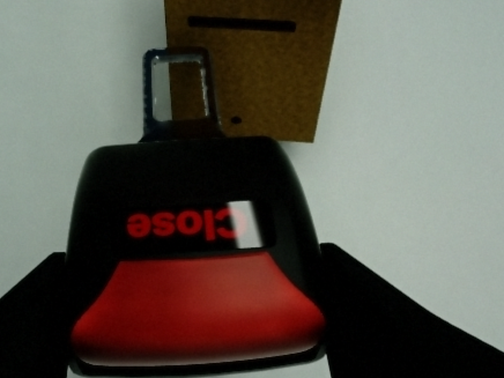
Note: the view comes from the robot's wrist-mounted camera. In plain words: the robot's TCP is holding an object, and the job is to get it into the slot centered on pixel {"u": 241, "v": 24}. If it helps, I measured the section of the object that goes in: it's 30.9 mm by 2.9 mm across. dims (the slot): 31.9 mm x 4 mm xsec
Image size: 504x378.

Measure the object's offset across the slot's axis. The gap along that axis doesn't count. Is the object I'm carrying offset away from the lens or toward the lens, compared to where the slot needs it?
It's offset away from the lens.

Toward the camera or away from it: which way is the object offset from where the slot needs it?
Away

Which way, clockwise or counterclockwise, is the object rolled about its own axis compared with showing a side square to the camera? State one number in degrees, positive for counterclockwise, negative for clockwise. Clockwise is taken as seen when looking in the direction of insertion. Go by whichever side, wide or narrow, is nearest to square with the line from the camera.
-1

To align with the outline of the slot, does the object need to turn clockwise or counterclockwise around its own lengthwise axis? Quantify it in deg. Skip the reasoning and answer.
1 deg counterclockwise

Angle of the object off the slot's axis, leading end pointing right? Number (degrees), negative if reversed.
-11

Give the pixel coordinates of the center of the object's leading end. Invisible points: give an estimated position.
[176, 49]

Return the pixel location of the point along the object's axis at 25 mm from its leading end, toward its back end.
[180, 113]

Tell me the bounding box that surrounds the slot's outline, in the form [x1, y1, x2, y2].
[187, 16, 295, 31]

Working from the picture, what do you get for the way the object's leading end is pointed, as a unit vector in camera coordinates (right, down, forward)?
[-0.05, -0.73, 0.68]

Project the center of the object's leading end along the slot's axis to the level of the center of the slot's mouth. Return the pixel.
[180, 28]

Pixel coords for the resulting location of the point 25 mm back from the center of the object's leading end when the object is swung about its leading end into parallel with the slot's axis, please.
[162, 110]

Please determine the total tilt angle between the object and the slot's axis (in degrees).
11
